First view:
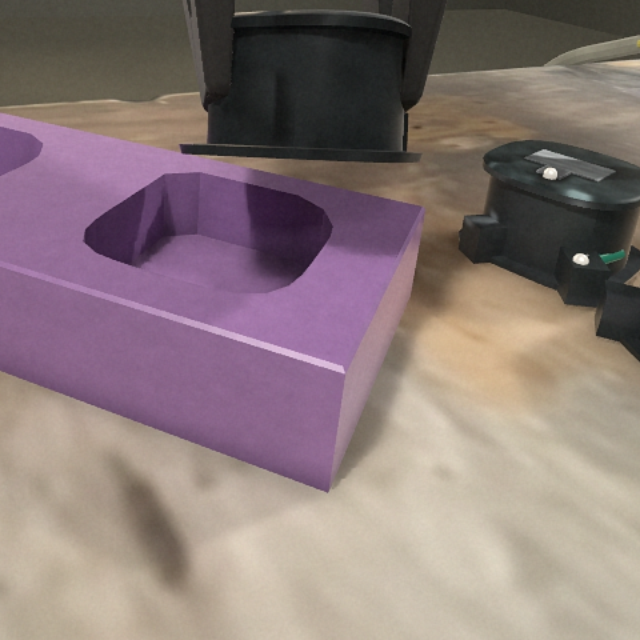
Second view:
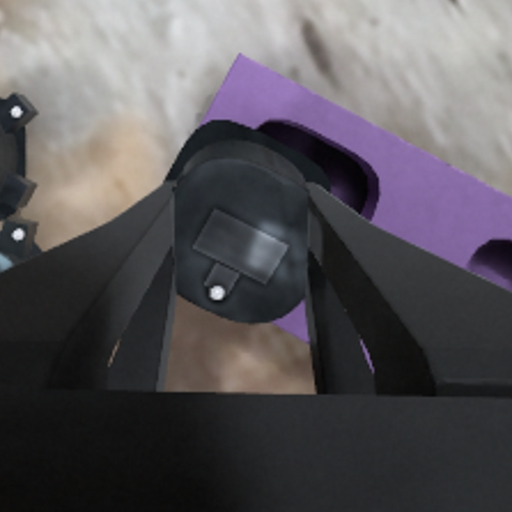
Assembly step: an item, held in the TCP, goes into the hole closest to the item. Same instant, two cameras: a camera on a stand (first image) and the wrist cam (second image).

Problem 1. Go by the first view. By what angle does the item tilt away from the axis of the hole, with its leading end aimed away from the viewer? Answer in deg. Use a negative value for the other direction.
-20
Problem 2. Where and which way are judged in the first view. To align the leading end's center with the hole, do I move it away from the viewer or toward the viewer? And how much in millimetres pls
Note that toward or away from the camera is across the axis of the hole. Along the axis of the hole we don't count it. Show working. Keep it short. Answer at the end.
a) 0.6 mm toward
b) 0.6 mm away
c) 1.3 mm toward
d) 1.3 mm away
Leading end at x=307, y=157, hole at x=217, y=224
Gap along the axis ≈ 12.9 mm
Pushed straight in, it lands at x=299, y=227
Its miss has a component of 3.4 px away from the viewer
Scale that way ≈ 2.58 px/mm
Offset = 3.4 / 2.58 = 1.3 mm
=> c
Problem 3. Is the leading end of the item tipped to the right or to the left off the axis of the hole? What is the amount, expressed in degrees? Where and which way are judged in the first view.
3° right
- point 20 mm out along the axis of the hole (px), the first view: x=224, y=112
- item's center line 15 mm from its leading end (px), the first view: x=310, y=66
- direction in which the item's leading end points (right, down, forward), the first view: [-0.04, 1.00, 0.03]
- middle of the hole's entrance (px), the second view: x=293, y=206
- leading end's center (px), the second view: x=237, y=208
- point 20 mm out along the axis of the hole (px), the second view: x=301, y=214
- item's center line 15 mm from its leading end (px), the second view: x=236, y=238
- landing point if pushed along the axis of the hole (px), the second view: x=237, y=203
